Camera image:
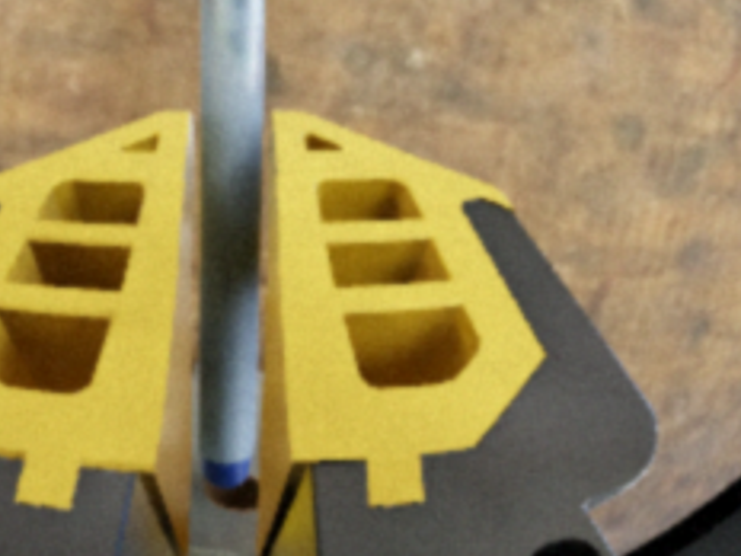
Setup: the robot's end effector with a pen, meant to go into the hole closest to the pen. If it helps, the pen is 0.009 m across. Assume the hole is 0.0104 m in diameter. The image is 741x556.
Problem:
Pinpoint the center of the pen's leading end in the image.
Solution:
(225, 477)
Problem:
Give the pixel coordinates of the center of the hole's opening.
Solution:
(237, 491)
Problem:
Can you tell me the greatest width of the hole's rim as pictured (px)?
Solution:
61 px
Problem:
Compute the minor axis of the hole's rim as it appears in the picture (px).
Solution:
35 px
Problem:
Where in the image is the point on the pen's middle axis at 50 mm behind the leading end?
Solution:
(230, 217)
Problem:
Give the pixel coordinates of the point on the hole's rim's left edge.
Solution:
(207, 484)
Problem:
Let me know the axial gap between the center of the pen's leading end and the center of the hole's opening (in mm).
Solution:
2.3 mm
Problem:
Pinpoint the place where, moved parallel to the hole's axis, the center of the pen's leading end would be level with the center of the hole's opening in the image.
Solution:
(222, 486)
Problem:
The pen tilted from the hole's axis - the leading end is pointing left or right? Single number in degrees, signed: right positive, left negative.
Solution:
9
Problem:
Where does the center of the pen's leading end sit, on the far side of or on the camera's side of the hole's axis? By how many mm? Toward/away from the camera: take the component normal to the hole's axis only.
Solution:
far side, 0.4 mm
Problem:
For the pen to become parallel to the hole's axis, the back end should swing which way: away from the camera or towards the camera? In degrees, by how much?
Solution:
away, 3°
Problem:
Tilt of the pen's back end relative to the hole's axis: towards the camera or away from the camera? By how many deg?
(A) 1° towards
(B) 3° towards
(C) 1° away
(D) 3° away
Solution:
B
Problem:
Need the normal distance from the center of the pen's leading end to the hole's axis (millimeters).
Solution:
2.7 mm
